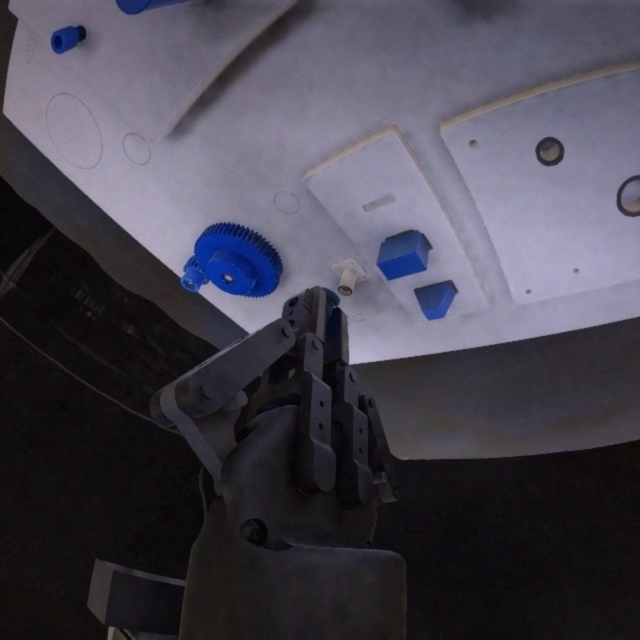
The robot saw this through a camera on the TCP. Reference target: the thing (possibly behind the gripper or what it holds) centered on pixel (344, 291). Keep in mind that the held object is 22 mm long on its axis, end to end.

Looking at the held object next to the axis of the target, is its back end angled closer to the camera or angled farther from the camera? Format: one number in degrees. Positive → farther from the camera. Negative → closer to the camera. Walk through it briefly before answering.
Leading end at (329, 294)
10 mm back along its center line: (320, 308)
If it were straight, that would be at (325, 308)
The difference has a component of 2.8 px farther from the camera
At about 1.03 px/mm, that's 2.8 / 1.03 = 2.7 mm
Its back end leans asin(2.7 / 10) = 16° that way, so its leading end points closer to the camera
Final answer: 16
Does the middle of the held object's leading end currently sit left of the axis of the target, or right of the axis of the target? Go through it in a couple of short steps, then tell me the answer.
Leading end at (329, 294), target at (344, 291)
Gap along the axis ≈ 5.2 mm
Pushed straight on, it lands at (332, 287)
Its miss has a component of 13.3 px left
Scale that way ≈ 1.74 px/mm
Offset = 13.3 / 1.74 = 7.6 mm
Final answer: left
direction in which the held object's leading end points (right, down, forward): [0.52, -0.81, 0.27]
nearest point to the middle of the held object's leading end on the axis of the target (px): (342, 298)
